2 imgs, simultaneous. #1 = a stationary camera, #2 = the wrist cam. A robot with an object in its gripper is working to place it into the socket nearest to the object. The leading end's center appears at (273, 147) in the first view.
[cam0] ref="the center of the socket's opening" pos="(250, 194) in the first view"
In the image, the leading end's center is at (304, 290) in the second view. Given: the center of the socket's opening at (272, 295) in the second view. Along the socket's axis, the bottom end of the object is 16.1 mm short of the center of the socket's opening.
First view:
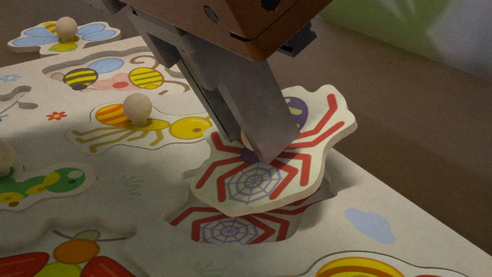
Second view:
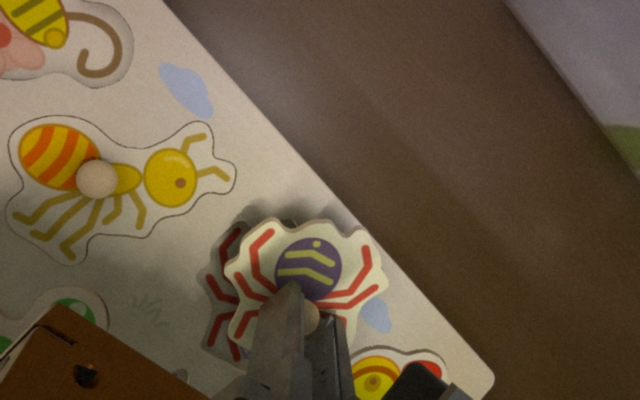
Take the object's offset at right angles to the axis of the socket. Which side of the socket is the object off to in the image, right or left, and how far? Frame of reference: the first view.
Right, 9.0 mm
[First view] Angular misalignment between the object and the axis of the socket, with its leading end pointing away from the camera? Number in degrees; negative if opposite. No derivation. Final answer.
12
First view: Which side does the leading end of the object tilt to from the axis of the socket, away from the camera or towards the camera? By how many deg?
12° away
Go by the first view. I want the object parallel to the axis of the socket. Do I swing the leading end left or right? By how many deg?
17° left
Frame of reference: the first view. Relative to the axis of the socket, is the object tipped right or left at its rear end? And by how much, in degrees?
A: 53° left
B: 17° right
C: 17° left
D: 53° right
C
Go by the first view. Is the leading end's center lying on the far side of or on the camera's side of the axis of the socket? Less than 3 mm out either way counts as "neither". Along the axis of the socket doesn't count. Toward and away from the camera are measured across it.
Far side
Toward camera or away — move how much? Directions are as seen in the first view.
5.0 mm toward the camera.
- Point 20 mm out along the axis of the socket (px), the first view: (248, 145)
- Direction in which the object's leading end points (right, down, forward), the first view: [0.34, 0.72, 0.61]
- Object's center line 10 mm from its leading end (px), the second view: (305, 306)
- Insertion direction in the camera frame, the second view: [-0.34, -0.17, 0.93]
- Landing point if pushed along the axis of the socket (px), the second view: (291, 276)
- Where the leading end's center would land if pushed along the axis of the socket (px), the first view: (274, 185)
